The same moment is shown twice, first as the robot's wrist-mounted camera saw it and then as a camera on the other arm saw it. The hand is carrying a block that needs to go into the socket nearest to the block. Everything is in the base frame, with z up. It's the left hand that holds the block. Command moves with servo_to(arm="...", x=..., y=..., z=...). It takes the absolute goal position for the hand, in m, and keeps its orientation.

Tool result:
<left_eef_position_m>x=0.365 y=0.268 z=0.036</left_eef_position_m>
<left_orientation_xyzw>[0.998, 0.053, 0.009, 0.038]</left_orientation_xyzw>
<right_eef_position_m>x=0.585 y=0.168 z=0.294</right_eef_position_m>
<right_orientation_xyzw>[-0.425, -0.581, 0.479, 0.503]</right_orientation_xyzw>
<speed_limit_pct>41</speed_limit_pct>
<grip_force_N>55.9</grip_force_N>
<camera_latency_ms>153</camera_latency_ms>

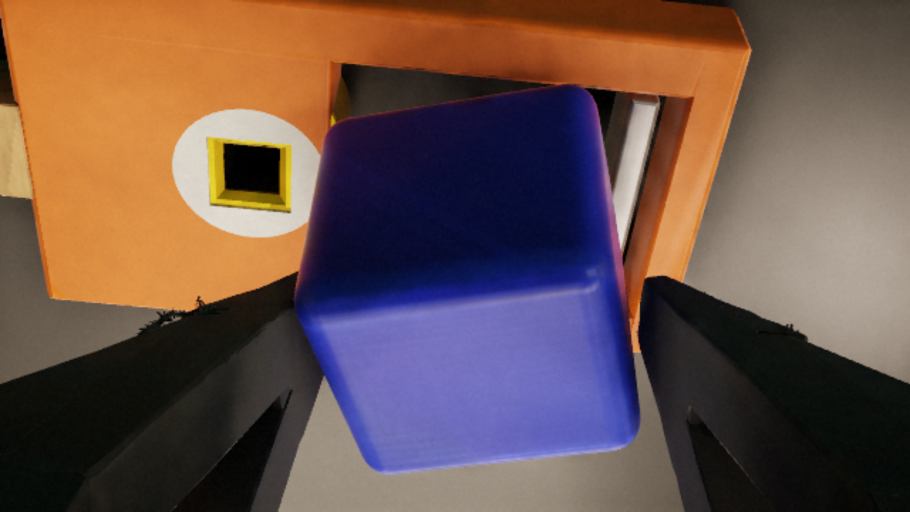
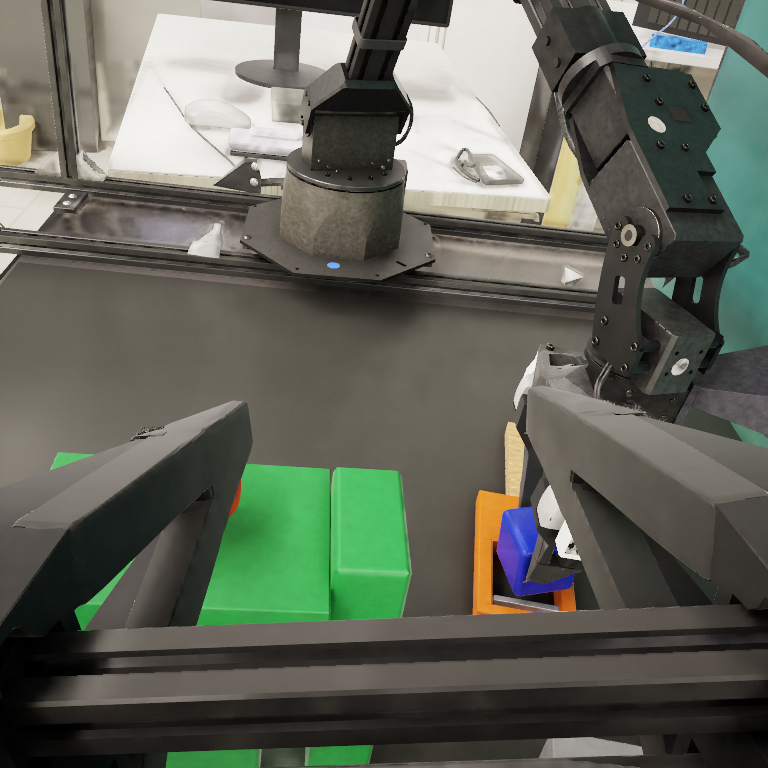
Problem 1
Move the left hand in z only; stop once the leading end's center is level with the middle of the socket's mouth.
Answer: servo_to(arm="left", x=0.365, y=0.268, z=0.033)
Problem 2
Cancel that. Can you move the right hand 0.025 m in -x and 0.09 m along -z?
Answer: servo_to(arm="right", x=0.560, y=0.168, z=0.204)
